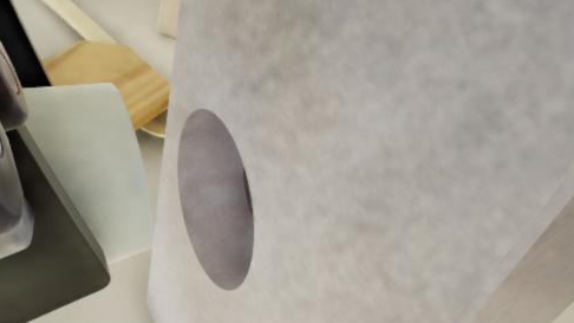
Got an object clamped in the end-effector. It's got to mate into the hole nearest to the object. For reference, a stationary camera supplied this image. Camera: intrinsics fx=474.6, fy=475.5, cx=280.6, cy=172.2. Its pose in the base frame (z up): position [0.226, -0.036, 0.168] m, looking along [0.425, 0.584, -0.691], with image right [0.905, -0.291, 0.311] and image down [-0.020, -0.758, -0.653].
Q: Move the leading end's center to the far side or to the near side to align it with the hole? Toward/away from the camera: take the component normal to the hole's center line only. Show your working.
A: Leading end at (129, 167), hole at (209, 200)
Gap along the axis ≈ 15.2 mm
Pushed straight in, it lands at (193, 158)
Its miss has a component of 9.3 px to the far side
Scale that way ≈ 1.58 px/mm
Offset = 9.3 / 1.58 = 5.9 mm
Answer: Near side
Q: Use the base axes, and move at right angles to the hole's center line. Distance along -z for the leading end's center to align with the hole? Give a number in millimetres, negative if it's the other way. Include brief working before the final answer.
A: Move toward the bottom of the picture ≈ 10.2 mm, along [0.13, -0.79, -0.61]
Move to the far side ≈ -5.9 mm, along [-0.10, 0.60, -0.80]
z: 10.2 × -0.61 + -5.9 × -0.8 = -1.5 mm
Answer: 1.5
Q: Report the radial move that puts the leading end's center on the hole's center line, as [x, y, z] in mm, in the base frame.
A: [1.9, -11.5, -1.5]
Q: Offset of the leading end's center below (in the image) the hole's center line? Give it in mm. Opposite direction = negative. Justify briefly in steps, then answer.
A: Leading end at (129, 167), hole at (209, 200)
Gap along the axis ≈ 15.2 mm
Pushed straight in, it lands at (193, 158)
Its miss has a component of 43.6 px toward the top of the picture
Scale that way ≈ 4.29 px/mm
Offset = 43.6 / 4.29 = 10.2 mm
Answer: -10.2
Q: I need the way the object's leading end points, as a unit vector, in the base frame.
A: [0.98, 0.17, 0.12]
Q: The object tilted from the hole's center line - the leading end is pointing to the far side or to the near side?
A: Near side
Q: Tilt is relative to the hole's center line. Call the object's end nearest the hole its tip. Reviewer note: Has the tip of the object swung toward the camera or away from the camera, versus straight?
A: The tip has swung 5° toward the camera.
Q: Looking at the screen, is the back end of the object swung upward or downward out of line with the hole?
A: downward
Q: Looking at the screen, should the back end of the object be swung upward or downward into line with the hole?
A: upward
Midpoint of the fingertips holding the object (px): (34, 207)
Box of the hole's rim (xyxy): [177, 108, 253, 290]
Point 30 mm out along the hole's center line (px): (68, 226)
